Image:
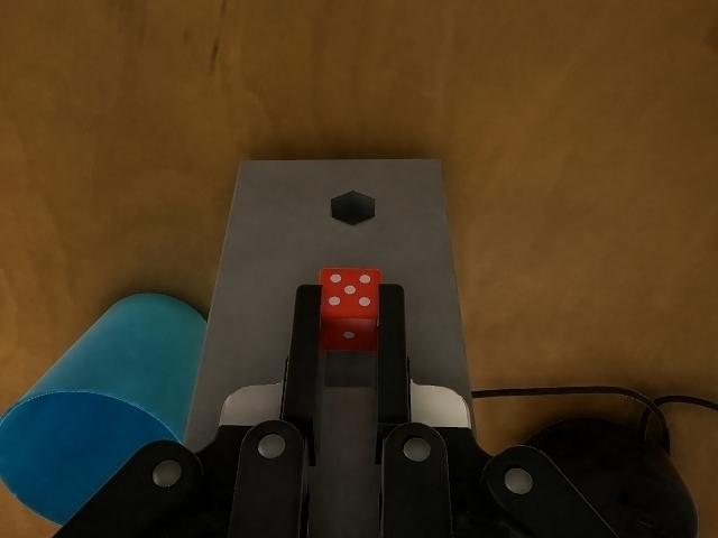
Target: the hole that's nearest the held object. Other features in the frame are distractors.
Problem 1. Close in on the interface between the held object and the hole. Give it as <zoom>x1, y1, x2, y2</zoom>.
<zoom>210, 230, 420, 440</zoom>
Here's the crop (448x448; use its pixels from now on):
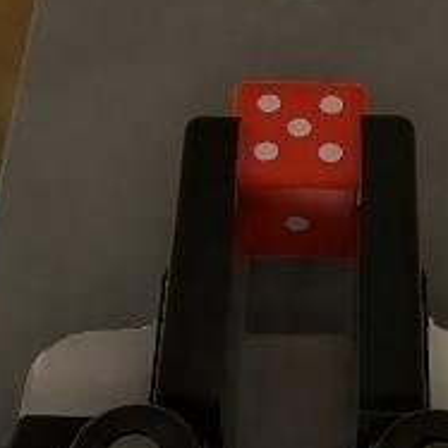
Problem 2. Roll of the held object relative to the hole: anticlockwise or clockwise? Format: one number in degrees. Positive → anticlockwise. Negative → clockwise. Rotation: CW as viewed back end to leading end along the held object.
-1
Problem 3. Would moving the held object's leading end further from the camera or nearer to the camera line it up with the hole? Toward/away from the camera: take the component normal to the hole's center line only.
further
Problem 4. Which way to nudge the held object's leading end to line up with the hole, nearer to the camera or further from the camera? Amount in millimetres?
3.2 mm further
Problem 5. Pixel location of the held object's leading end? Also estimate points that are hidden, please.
(299, 209)
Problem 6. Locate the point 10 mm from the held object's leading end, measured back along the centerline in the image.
(299, 157)
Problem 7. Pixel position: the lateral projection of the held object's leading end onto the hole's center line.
(296, 188)
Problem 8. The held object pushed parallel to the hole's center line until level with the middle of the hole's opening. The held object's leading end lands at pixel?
(302, 294)
